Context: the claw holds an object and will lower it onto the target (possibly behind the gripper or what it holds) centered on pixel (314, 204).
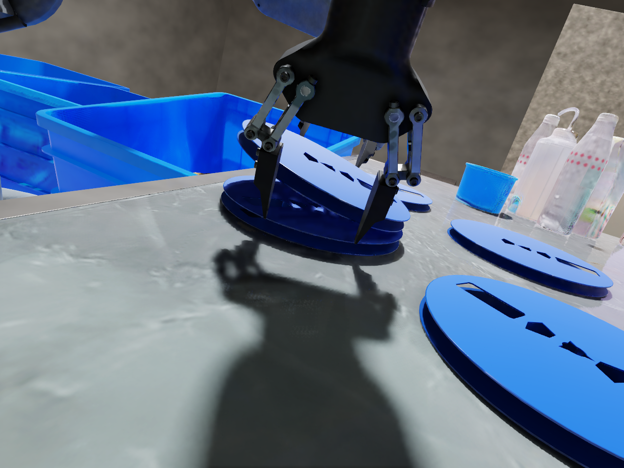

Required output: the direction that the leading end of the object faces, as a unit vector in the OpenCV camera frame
[-0.47, 0.81, 0.35]
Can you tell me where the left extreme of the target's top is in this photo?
[226, 179]
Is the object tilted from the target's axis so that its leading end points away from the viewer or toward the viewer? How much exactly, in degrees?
3° away
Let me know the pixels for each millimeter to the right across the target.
1.0
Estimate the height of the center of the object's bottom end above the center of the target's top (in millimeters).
27.7
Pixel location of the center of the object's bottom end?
[323, 177]
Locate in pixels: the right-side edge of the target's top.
[402, 229]
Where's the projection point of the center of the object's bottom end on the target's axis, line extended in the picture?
[322, 177]
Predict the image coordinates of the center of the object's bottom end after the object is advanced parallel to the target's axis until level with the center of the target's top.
[315, 204]
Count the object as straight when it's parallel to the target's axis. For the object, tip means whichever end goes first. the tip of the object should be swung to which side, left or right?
right
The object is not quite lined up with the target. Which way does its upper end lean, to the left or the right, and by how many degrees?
To the right, 13°
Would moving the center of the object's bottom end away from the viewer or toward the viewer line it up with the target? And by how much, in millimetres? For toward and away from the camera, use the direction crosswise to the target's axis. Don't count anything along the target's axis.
Can't tell exactly from this view: probably between 4.0 mm toward and 13.0 mm away. A closer look or another angle would help.
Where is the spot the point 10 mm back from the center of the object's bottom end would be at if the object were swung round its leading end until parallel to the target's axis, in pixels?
[326, 167]
